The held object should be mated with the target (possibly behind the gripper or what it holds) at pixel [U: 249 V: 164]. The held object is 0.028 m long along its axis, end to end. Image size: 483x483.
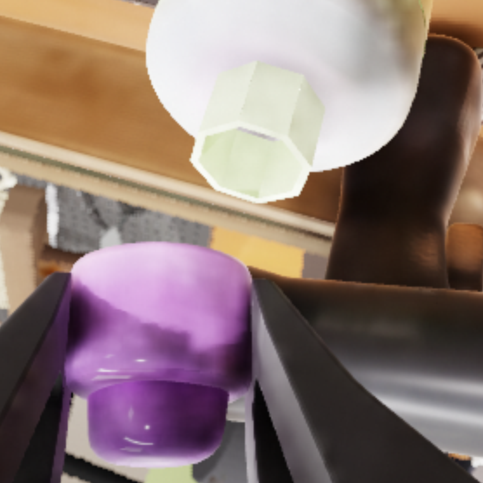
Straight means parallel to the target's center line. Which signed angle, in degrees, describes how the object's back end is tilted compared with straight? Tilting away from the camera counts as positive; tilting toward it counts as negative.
+9°

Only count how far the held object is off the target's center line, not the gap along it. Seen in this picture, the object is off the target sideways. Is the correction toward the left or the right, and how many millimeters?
Toward the right, 8.2 mm

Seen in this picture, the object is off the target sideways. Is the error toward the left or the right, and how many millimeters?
Toward the left, 8.2 mm

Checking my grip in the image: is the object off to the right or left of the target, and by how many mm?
Left, 8.2 mm

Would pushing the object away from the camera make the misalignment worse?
No

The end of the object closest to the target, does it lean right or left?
It leans left.

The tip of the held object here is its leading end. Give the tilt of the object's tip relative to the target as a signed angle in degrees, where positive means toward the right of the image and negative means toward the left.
-17°
